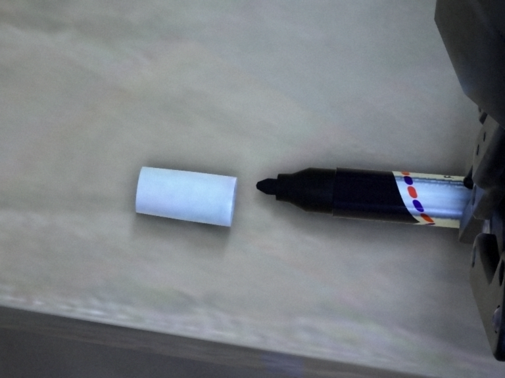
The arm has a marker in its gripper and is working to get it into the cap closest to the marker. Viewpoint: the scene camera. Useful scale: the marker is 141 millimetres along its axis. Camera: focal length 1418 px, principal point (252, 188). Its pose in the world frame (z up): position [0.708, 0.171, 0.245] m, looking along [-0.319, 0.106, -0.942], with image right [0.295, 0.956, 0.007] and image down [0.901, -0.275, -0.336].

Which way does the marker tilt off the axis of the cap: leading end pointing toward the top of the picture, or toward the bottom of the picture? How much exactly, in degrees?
down, 3 deg

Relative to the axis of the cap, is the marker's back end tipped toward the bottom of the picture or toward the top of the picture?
up

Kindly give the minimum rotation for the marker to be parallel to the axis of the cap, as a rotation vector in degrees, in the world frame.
[-5, 2, -1]

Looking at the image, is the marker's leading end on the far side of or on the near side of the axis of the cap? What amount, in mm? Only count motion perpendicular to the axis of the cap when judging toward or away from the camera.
Hard to tell from this view: somewhere between 1.0 mm to the near side and 20.0 mm to the far side. I'd look again from closer, or from another side.
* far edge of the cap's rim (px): (234, 202)
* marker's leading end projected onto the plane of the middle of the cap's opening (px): (237, 182)
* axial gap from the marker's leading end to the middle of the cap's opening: 5.5 mm
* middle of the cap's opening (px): (233, 202)

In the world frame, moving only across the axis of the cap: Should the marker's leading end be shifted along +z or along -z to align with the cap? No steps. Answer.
+z
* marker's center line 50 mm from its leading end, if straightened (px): (426, 207)

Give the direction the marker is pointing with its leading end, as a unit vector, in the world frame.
[-0.41, -0.91, -0.10]
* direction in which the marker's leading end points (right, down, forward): [-0.99, -0.08, 0.12]

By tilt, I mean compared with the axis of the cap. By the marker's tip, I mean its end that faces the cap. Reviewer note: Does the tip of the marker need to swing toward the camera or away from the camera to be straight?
The tip needs to swing 5° toward the camera.
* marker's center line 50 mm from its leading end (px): (427, 199)
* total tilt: 5 deg
